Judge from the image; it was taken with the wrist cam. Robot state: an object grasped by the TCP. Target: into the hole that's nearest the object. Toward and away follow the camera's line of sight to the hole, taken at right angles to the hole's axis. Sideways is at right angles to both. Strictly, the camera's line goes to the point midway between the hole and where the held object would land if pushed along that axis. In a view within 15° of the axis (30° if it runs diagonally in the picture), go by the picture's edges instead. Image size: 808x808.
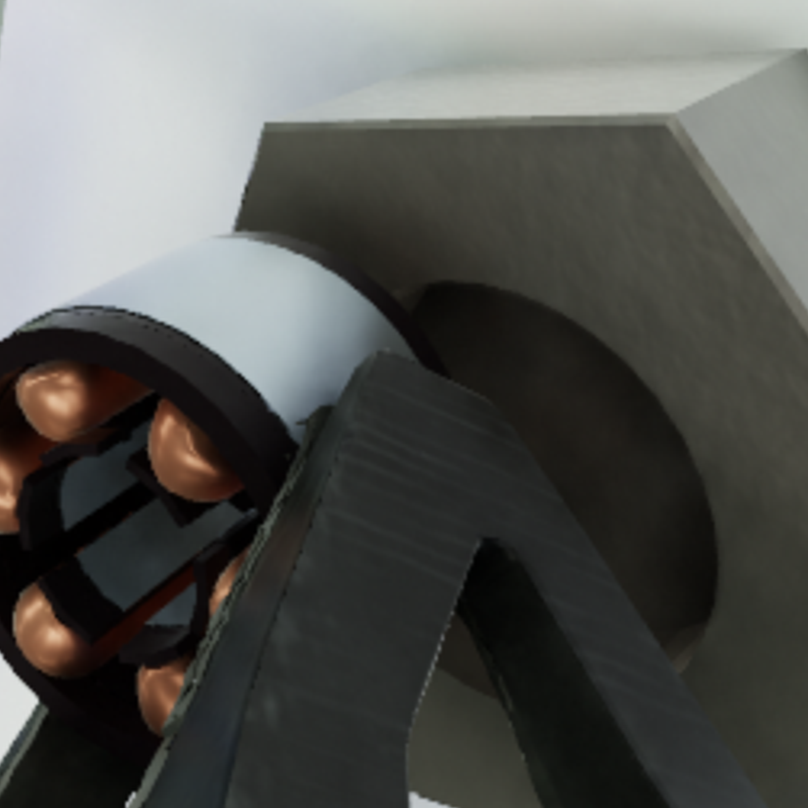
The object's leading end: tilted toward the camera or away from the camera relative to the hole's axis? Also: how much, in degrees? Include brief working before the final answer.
If it were straight, the object would be seen about 46° from end-on
It's seen about 41° from end-on
Its back end leans 46 - 41 = 5° toward the camera, so its leading end points away from the camera
Answer: away, 5 deg
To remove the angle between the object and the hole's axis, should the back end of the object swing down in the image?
no
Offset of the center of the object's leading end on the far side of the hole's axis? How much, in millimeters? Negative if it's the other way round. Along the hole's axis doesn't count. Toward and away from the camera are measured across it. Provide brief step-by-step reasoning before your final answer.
Leading end at (282, 427), hole at (490, 500)
Gap along the axis ≈ 9.6 mm
Pushed straight in, it lands at (348, 388)
Its miss has a component of 53.6 px away from the camera
Scale that way ≈ 8.59 px/mm
Offset = 53.6 / 8.59 = 6.2 mm
Answer: 6.2
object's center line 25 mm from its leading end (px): (99, 561)
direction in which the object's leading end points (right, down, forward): [0.59, -0.26, 0.76]
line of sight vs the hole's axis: 41 deg
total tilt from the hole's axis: 7 deg
